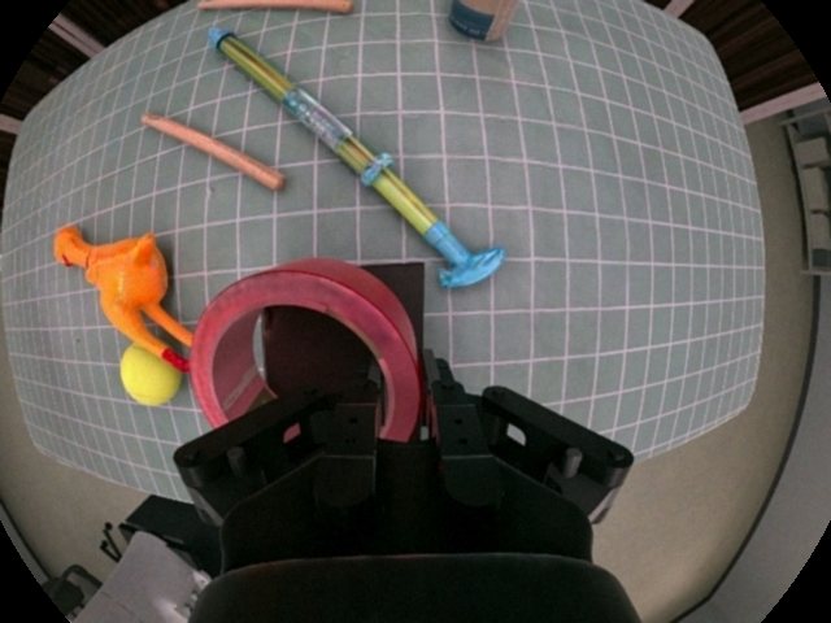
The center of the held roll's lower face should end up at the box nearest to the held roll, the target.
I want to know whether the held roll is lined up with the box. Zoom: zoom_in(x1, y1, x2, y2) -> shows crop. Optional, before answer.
zoom_in(160, 160, 500, 500)
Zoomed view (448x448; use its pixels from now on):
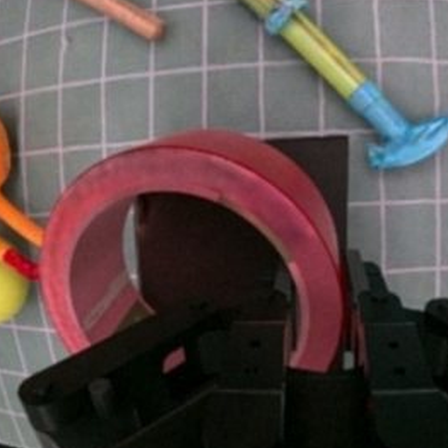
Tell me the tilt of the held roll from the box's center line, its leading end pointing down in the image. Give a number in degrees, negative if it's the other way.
-10
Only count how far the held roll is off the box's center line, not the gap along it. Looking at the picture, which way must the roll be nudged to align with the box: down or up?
Down
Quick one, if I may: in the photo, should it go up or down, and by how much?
Down, 9 mm
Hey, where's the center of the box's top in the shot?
[236, 270]
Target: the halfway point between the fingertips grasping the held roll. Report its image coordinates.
[320, 280]
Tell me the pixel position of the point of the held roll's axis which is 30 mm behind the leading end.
[192, 292]
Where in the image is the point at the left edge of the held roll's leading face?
[98, 255]
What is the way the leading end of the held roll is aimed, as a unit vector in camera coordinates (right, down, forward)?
[-0.06, -0.28, 0.96]
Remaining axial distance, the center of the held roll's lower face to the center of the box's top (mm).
13 mm
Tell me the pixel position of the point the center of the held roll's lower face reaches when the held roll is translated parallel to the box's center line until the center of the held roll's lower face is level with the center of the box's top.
[217, 250]
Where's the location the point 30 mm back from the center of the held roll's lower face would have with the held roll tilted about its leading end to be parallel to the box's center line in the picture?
[190, 278]
